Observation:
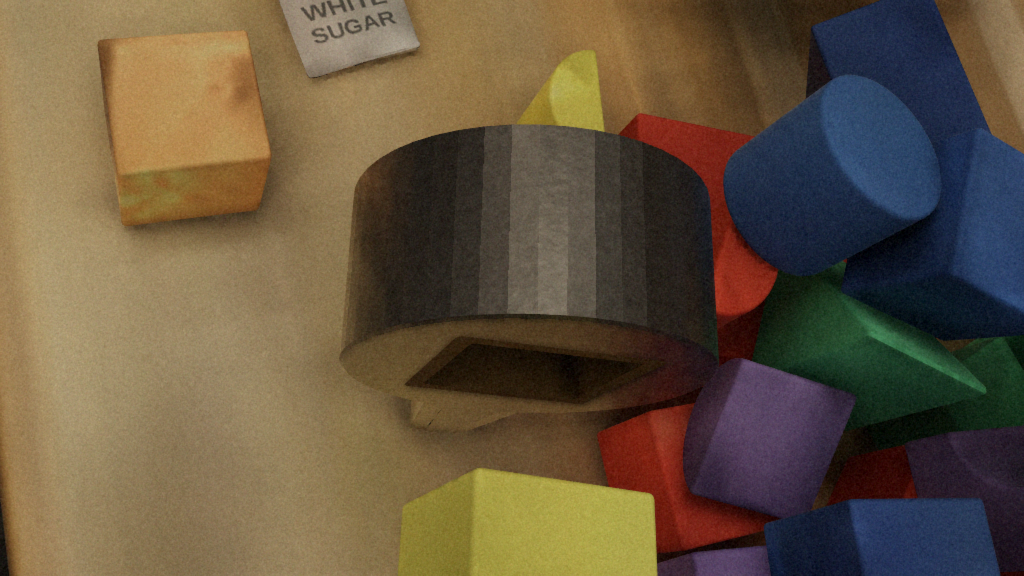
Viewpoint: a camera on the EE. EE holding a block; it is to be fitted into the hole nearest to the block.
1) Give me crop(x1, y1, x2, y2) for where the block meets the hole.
crop(310, 86, 800, 576)
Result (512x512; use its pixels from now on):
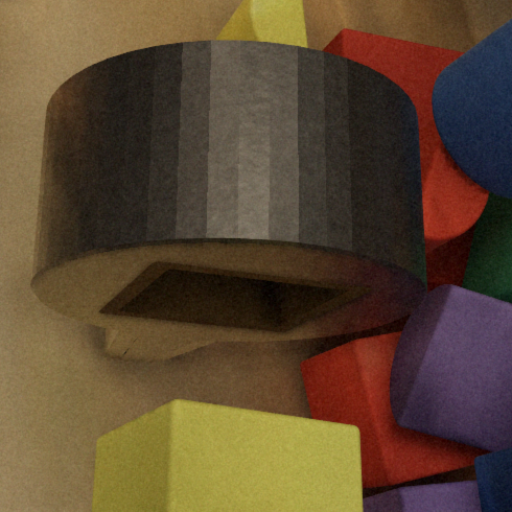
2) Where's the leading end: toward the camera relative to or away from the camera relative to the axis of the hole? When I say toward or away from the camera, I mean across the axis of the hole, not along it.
toward
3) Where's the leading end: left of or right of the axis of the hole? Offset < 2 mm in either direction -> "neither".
neither
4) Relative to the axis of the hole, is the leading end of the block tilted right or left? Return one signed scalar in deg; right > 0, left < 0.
-0.2
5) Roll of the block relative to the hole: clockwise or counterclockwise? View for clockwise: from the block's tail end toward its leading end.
clockwise
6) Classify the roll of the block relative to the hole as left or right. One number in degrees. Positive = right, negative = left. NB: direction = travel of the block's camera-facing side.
7.0
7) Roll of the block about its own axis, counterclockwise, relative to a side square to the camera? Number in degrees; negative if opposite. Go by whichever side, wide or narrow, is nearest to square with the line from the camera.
-27.7
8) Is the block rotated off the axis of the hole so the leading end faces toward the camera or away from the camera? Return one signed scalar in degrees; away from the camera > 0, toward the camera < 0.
5.9
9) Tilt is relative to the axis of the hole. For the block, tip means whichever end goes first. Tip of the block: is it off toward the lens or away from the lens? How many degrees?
Away from the lens, 5.9°
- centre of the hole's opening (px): (227, 301)
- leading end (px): (223, 430)
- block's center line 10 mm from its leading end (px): (222, 486)
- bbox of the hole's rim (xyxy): [118, 268, 349, 327]
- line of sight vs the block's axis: 77.3 deg
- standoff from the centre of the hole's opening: 28.1 mm
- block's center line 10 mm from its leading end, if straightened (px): (222, 487)
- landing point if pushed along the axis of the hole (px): (226, 281)
